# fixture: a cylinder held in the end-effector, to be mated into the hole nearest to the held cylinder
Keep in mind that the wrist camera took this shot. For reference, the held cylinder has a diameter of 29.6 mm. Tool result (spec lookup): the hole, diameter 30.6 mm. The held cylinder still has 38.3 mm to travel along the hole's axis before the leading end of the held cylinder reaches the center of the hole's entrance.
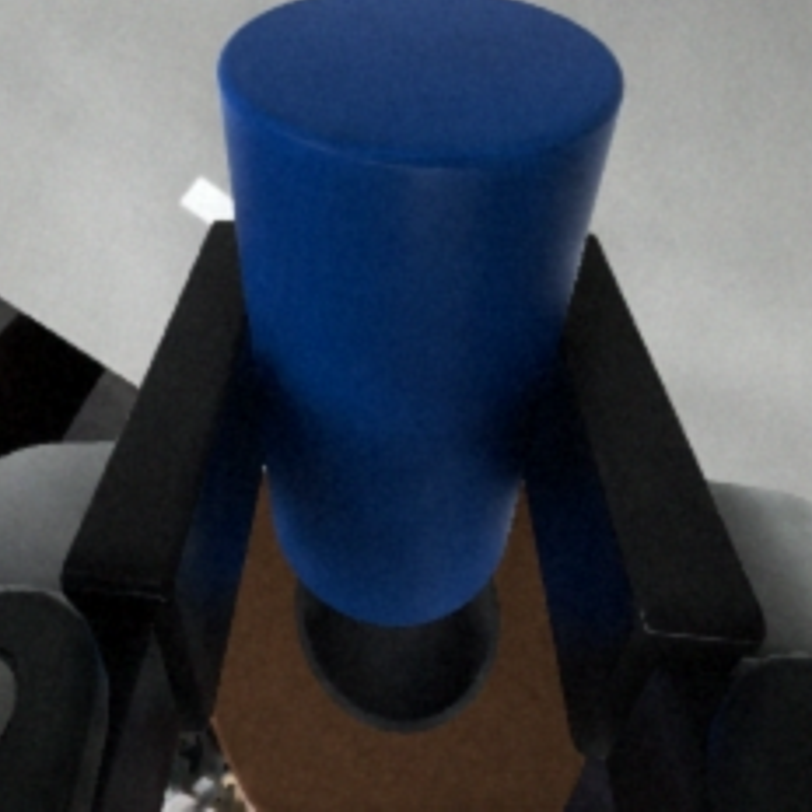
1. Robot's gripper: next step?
Tilt the cylinder's back end 3 degrees nearer to the camera, pivoting on its leading end. Move the cylinder 3 mm to the right and 2 mm further from the camera. Then guide it straight in.
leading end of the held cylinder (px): [388, 489]
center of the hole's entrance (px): [396, 596]
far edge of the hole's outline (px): [407, 500]
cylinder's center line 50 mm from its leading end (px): [408, 162]
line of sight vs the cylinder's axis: 29 degrees
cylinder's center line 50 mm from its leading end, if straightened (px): [419, 183]
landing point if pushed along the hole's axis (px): [377, 605]
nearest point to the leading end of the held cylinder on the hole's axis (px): [413, 479]
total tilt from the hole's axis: 3 degrees
